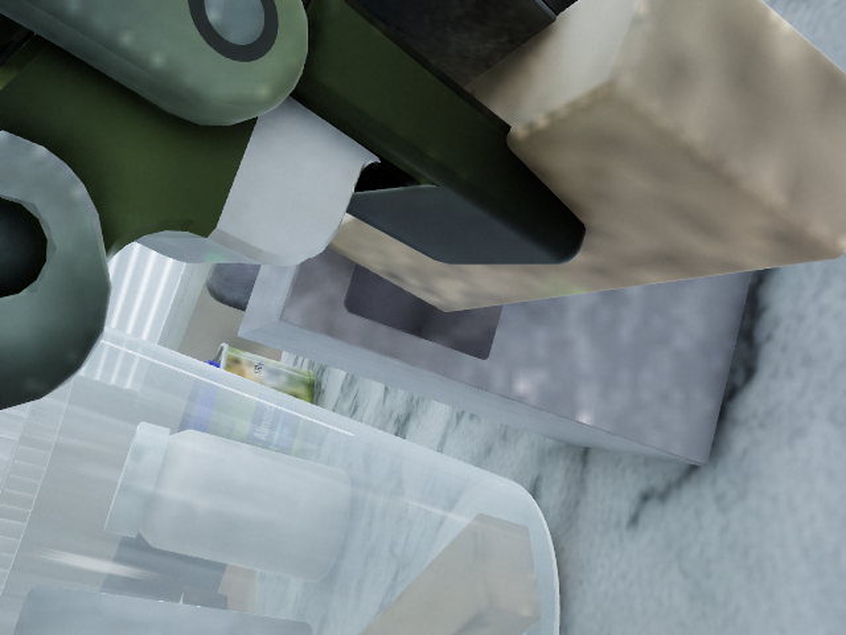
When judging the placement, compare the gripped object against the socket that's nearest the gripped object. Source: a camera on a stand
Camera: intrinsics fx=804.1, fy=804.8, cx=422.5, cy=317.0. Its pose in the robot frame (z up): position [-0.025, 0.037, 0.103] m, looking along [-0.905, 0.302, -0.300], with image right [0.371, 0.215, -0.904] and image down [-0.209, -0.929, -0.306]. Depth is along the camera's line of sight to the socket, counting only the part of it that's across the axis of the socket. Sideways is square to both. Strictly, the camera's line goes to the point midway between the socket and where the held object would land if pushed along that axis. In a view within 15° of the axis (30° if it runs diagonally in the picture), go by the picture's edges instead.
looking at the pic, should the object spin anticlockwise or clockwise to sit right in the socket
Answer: anticlockwise
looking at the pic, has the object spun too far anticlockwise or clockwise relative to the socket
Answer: clockwise
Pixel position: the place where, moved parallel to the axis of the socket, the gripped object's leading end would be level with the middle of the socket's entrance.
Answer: [394, 242]
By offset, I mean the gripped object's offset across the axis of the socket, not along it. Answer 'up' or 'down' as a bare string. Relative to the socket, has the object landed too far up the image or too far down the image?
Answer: up
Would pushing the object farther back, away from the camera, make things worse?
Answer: No
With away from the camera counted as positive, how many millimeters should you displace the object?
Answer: 2.9 mm
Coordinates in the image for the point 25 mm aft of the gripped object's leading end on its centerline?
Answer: [470, 215]
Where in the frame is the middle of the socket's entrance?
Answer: [430, 290]
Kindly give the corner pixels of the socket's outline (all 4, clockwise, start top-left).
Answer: [370, 216], [512, 272], [487, 361], [340, 309]
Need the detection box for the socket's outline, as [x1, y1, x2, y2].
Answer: [340, 216, 512, 361]
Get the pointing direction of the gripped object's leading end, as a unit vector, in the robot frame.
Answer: [-0.98, 0.16, 0.07]
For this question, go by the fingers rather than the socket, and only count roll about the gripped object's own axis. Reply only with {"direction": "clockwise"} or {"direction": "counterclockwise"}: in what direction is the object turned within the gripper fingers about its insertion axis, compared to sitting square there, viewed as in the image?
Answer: {"direction": "clockwise"}
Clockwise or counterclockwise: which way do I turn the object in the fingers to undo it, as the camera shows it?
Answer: counterclockwise
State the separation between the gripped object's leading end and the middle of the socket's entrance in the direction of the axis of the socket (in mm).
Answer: 3.4 mm
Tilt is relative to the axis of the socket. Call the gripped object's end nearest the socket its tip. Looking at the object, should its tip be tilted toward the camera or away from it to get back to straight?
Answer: away
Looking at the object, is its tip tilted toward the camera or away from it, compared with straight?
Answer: toward
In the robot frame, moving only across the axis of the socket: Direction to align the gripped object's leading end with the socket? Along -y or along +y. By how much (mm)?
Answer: -y, 5.5 mm
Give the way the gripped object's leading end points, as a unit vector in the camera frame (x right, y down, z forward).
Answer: [-0.40, 0.04, 0.92]
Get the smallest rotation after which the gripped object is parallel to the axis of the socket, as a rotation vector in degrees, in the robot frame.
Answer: [-1, -4, 0]
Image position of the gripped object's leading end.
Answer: [400, 239]
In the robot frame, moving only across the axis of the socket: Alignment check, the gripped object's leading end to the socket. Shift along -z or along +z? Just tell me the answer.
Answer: -z
